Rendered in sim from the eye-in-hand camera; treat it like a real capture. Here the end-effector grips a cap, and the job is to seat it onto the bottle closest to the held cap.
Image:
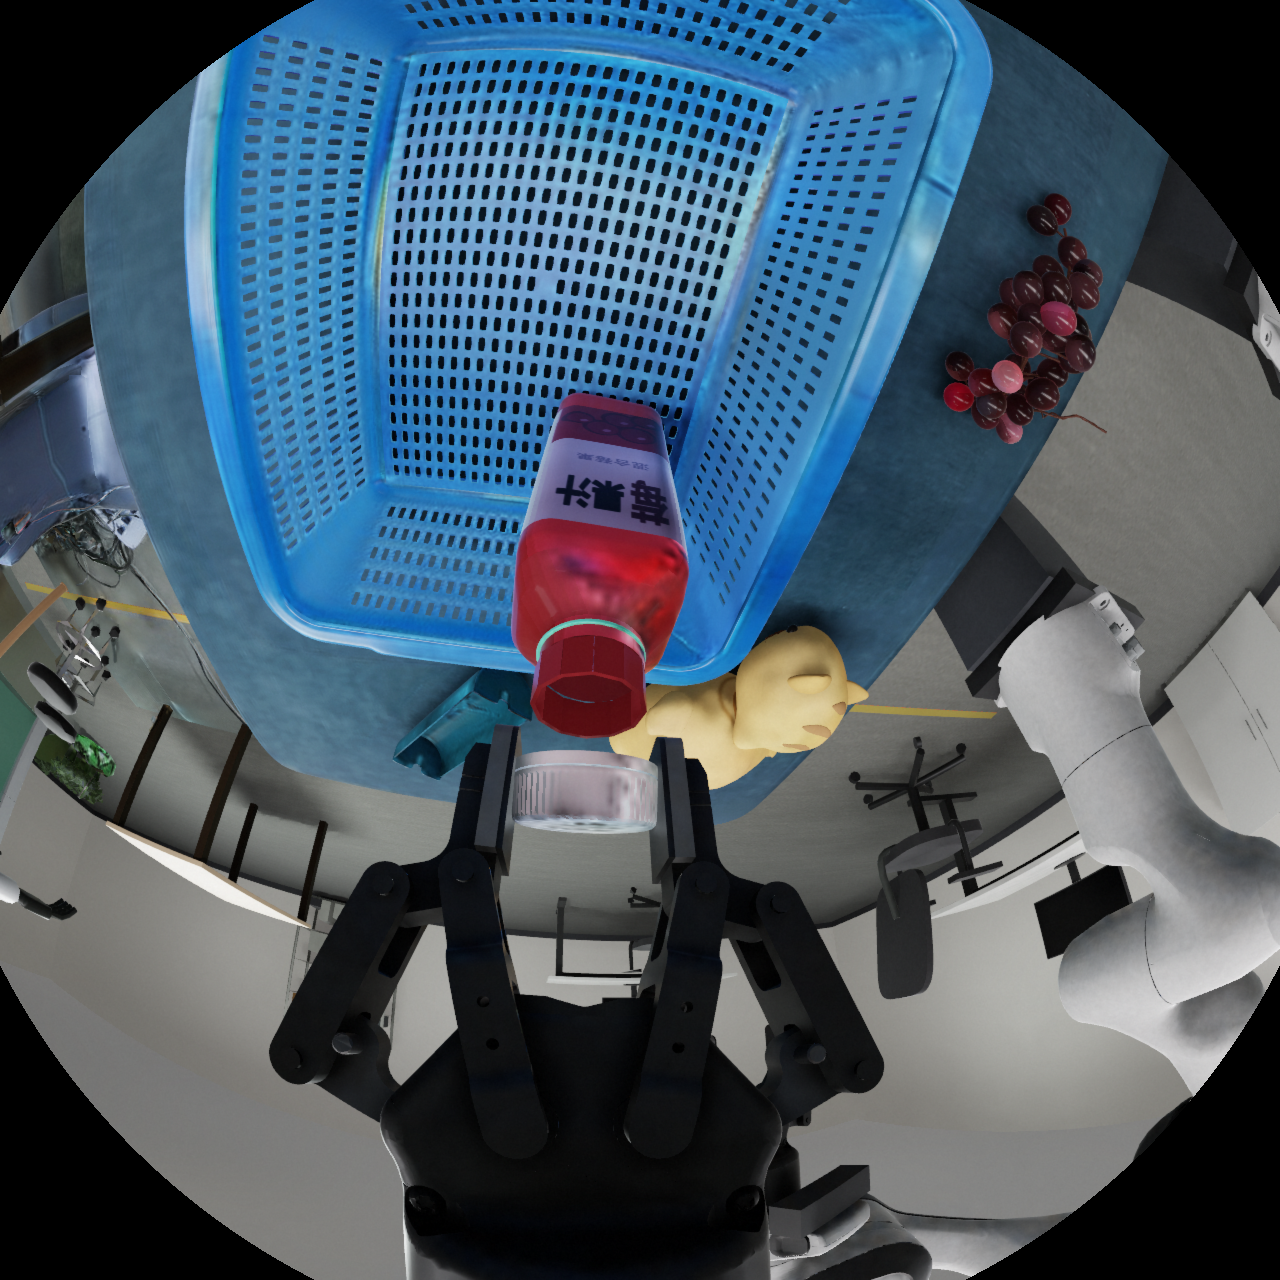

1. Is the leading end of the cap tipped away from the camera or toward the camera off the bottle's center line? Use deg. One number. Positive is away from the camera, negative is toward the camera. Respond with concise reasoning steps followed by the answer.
Leading end at (586, 768)
10 mm back along its center line: (584, 803)
If it were straight, that would be at (584, 800)
The difference has a component of 4.0 px away from the camera
At about 1.48 px/mm, that's 4.0 / 1.48 = 2.7 mm
Its tail end leans asin(2.7 / 10) = 16° that way, so its leading end points toward the camera
Answer: -16
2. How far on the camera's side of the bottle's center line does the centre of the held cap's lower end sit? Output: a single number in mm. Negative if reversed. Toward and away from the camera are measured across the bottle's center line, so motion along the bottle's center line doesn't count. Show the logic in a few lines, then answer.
Leading end at (586, 768), bottle at (588, 708)
Gap along the axis ≈ 17.7 mm
Pushed straight on, it lands at (588, 715)
Its miss has a component of 7.7 px away from the camera
Scale that way ≈ 1.9 px/mm
Offset = 7.7 / 1.9 = 4.1 mm
Answer: -4.1
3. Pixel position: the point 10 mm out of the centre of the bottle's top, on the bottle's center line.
(587, 737)
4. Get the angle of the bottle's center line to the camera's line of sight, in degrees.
55°
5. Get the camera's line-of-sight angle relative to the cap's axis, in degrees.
78°
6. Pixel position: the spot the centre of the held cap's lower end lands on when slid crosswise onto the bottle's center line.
(586, 761)
